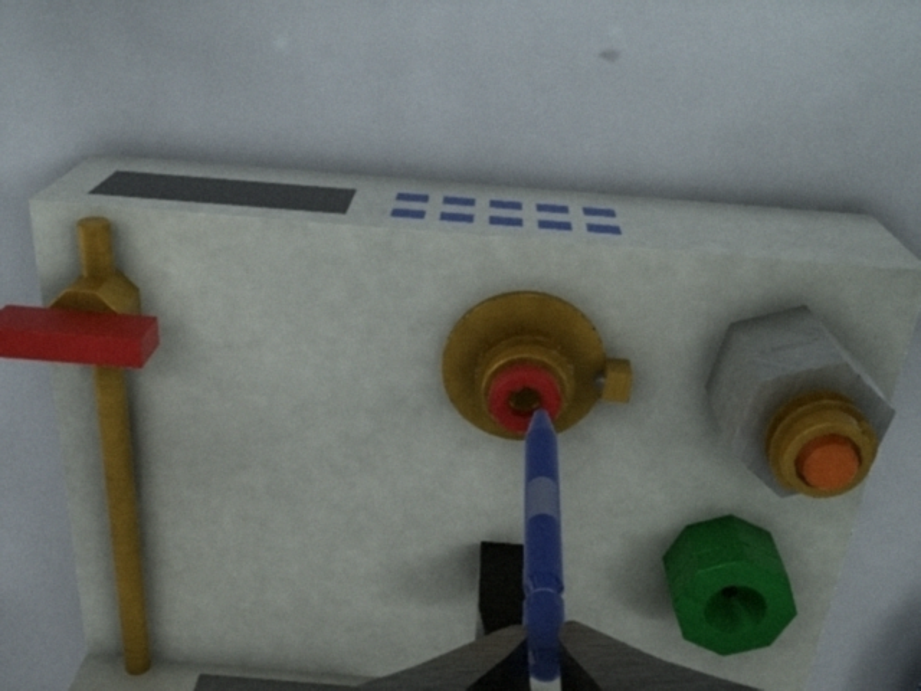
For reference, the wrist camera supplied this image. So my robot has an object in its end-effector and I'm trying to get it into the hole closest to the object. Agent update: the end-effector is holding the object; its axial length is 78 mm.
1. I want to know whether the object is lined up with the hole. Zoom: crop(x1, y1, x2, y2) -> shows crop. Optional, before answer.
crop(460, 350, 640, 530)
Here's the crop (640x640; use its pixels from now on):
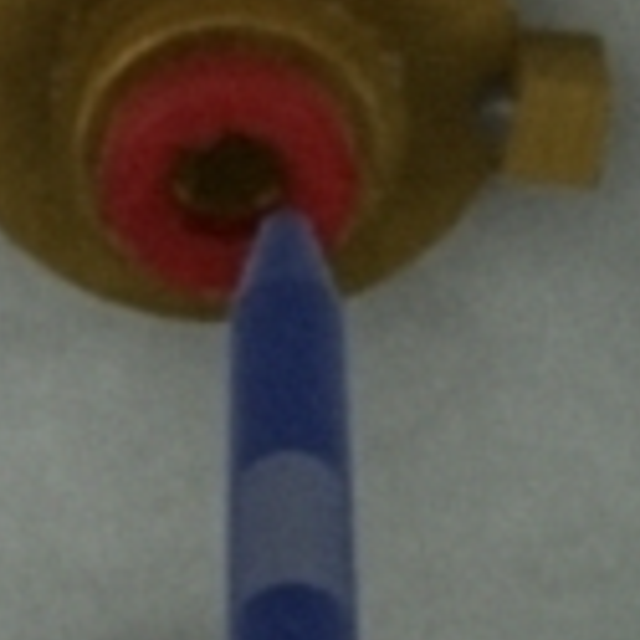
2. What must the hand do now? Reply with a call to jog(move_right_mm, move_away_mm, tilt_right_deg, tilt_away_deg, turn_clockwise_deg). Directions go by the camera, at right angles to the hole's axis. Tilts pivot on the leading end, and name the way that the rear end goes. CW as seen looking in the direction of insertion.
jog(-3.8, 1.8, 2, -5, 0)
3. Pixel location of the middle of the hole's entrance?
(229, 195)
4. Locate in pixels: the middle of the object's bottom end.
(285, 230)
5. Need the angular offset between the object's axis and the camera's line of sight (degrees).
35
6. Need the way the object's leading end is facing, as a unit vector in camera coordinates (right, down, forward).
[0.06, -0.51, 0.86]
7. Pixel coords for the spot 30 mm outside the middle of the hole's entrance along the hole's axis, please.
(238, 432)
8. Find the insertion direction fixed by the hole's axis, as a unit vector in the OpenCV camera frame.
[0.04, -0.44, 0.90]
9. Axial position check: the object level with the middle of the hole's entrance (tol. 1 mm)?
No
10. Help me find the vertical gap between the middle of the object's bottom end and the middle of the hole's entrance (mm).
8.3
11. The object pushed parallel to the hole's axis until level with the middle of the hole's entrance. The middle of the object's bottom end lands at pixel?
(281, 170)
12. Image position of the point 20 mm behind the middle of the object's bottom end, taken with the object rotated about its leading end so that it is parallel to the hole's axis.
(296, 390)
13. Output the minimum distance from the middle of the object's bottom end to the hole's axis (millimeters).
4.2
